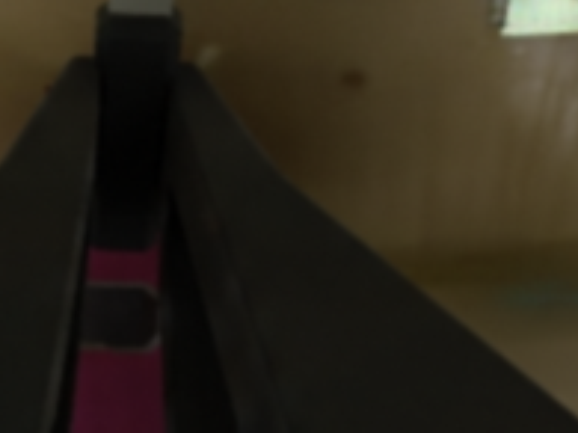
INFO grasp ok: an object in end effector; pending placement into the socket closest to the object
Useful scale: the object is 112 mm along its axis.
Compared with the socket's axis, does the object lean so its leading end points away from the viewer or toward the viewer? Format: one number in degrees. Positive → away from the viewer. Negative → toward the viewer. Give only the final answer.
0
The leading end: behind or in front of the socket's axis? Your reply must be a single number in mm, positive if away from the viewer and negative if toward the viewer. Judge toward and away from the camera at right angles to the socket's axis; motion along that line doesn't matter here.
-2
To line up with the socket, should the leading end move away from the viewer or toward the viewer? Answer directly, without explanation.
Away
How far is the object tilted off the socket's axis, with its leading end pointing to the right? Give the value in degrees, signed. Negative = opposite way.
-1
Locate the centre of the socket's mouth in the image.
(113, 315)
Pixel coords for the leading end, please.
(119, 239)
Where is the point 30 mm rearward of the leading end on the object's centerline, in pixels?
(135, 65)
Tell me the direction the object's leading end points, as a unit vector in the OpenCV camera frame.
[-0.04, 0.76, 0.65]
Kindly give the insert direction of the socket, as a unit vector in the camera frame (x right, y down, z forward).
[-0.03, 0.76, 0.64]
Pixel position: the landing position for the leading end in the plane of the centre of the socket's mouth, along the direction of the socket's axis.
(113, 328)
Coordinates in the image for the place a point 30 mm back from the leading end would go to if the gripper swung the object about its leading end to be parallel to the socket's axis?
(131, 64)
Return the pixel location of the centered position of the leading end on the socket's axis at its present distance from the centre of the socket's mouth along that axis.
(119, 225)
